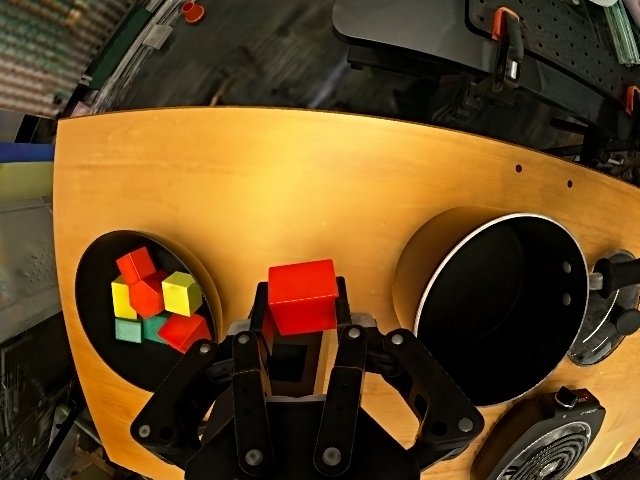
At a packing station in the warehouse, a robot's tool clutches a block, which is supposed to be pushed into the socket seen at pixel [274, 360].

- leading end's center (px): (309, 315)
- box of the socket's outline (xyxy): [238, 341, 307, 382]
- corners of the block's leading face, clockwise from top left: (279, 301), (335, 294), (341, 328), (280, 336)
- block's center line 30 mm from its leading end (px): (302, 286)
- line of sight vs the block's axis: 32°
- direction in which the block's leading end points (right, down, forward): [0.09, 0.71, 0.70]
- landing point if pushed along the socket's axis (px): (314, 346)
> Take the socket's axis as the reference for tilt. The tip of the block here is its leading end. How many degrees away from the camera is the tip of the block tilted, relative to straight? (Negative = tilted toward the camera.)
13°
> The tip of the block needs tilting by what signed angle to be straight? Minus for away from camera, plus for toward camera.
+13°
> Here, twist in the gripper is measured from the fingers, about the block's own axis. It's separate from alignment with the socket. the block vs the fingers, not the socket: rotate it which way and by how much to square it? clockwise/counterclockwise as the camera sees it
clockwise, 4°
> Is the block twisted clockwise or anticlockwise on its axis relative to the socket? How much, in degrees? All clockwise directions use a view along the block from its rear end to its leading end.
anticlockwise, 12°
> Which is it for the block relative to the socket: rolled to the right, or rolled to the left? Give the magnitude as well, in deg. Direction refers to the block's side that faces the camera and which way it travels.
right, 12°
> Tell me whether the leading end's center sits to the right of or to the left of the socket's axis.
right
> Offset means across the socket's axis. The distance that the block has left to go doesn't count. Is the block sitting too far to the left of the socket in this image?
No
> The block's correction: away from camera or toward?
Toward the camera.
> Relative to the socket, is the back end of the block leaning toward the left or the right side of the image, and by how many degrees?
Toward the left side, 3 degrees
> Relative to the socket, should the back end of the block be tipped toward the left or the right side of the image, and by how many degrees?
Toward the right side, 3 degrees
